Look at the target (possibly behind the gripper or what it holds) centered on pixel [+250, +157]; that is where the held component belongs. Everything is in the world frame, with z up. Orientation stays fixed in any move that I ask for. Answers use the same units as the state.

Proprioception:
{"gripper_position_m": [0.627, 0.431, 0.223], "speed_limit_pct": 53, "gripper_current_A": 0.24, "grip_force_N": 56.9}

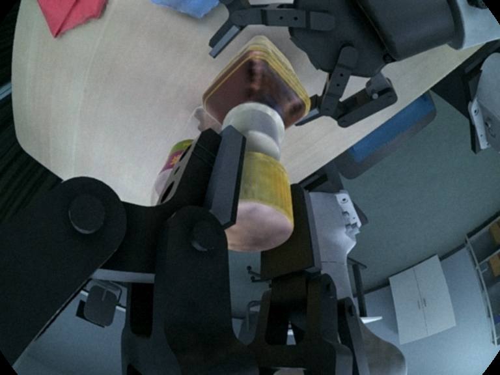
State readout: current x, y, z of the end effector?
[0.627, 0.431, 0.223]

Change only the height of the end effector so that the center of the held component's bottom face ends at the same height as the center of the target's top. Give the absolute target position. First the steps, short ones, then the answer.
Now at [0.627, 0.431, 0.223]
Move by [0.000, 0.000, -0.012]
x: 0.627 + 0.000 = 0.627
y: 0.431 + 0.000 = 0.431
z: 0.223 - 0.012 = 0.211
So: [0.627, 0.431, 0.211]
